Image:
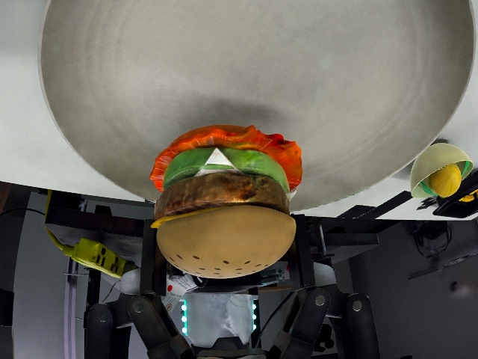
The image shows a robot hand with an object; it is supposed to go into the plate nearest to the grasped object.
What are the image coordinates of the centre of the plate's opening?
(273, 131)

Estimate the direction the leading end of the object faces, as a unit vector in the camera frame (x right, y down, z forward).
[-0.05, -0.86, 0.51]

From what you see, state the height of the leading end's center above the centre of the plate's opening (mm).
7.2

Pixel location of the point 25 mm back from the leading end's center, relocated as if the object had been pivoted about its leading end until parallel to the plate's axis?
(225, 202)

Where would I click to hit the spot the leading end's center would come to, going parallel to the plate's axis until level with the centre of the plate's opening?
(224, 152)

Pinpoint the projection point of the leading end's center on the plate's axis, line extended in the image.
(275, 142)

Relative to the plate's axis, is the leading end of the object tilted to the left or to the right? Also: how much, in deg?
0.2 degrees left

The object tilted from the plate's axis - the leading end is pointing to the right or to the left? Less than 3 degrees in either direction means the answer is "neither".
neither

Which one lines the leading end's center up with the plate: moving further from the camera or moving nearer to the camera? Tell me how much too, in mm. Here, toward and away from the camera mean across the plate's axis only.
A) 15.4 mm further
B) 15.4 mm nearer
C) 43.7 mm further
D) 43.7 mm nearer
B

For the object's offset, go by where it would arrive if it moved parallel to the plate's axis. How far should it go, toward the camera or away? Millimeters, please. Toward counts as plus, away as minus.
+15.4 mm
